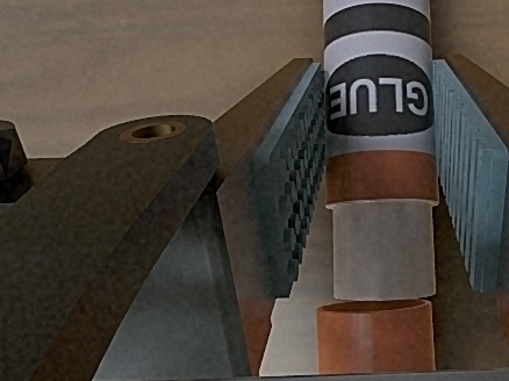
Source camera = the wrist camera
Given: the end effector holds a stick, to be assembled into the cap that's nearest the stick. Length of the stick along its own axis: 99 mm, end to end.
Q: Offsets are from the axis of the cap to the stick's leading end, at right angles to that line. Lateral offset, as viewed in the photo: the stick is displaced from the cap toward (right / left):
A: Right
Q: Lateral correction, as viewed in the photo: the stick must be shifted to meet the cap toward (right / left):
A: Left
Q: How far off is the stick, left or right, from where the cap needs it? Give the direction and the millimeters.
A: 2.6 mm right
